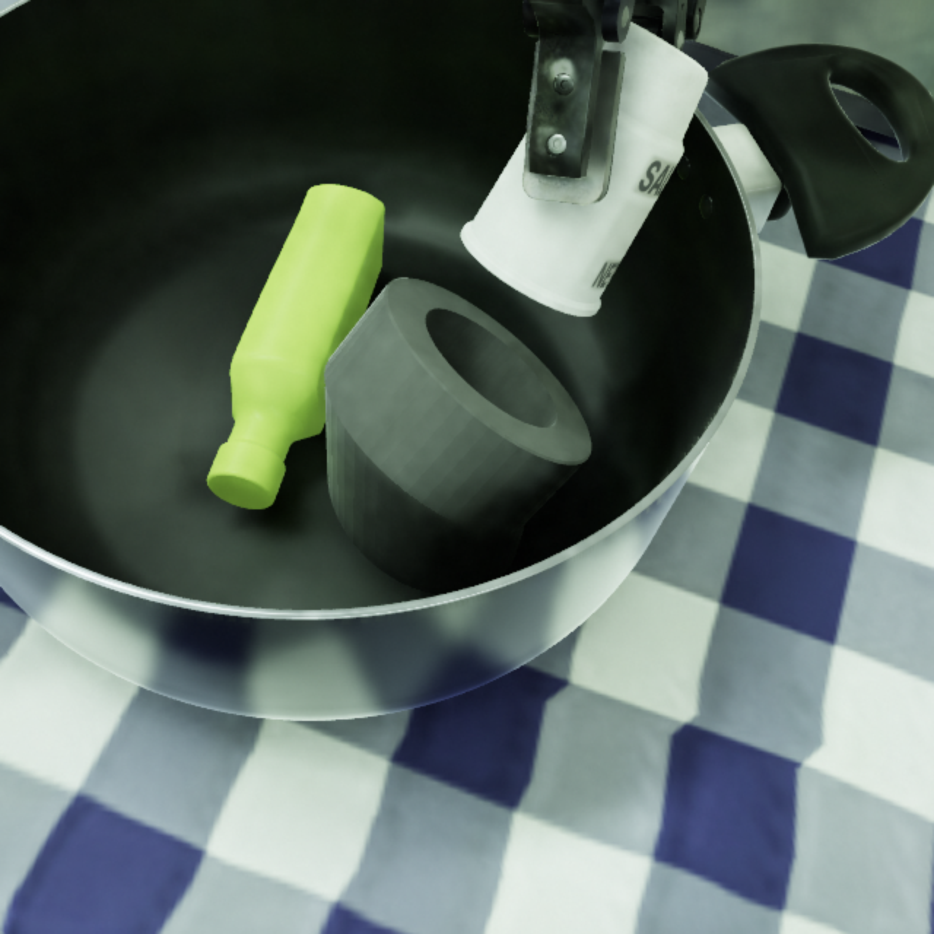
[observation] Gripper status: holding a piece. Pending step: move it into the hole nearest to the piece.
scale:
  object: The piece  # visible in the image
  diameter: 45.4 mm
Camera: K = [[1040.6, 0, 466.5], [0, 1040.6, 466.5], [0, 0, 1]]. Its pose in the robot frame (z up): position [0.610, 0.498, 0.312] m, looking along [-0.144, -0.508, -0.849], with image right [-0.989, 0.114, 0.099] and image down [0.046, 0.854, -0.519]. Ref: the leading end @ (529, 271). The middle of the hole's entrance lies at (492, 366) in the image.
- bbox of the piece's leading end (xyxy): [459, 228, 596, 317]
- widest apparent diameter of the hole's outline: 169 px
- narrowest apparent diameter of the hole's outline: 54 px
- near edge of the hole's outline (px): (474, 389)
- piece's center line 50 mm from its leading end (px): (623, 113)
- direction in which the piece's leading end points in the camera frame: [-0.47, 0.76, 0.44]
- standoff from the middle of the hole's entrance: 0.0291 m
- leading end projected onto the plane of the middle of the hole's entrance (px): (467, 344)
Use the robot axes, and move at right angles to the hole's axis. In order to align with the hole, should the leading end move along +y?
yes
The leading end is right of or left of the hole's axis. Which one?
left
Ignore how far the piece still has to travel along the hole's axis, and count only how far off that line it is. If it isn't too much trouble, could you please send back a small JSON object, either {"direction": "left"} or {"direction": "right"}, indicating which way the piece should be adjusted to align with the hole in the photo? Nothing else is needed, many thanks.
{"direction": "right"}
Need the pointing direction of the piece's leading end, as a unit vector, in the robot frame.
[0.44, 0.37, -0.82]
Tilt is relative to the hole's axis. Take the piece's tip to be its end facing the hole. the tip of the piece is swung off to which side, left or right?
right
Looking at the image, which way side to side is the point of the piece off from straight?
Right
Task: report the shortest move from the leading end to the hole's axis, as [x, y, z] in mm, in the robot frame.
[-7.5, 5.8, -3.5]
